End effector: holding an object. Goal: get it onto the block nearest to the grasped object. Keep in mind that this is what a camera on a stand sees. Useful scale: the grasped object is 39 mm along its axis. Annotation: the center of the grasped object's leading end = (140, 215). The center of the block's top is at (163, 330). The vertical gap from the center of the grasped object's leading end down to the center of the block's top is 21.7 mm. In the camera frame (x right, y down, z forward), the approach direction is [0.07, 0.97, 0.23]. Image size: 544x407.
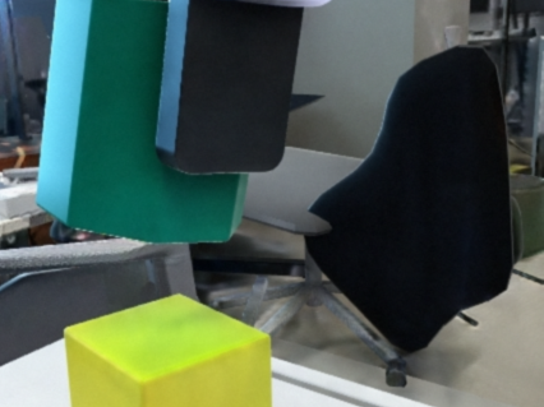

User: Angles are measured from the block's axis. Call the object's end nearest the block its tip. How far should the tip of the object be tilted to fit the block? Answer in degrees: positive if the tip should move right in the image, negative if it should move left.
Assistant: +11°
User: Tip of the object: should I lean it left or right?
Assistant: Right.
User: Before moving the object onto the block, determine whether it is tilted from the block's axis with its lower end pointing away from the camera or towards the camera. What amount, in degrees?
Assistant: Towards, 1 degree
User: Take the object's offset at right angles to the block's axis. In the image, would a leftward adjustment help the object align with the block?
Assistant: No
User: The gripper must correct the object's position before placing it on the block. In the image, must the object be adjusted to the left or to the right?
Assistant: To the right
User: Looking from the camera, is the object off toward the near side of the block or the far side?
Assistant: Far side
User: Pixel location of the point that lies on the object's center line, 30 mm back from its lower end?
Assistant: (161, 59)
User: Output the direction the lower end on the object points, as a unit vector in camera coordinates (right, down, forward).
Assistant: [-0.13, 0.97, 0.21]
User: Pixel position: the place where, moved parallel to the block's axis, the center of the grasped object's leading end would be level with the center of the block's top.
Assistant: (147, 320)
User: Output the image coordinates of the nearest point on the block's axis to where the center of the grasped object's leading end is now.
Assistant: (157, 222)
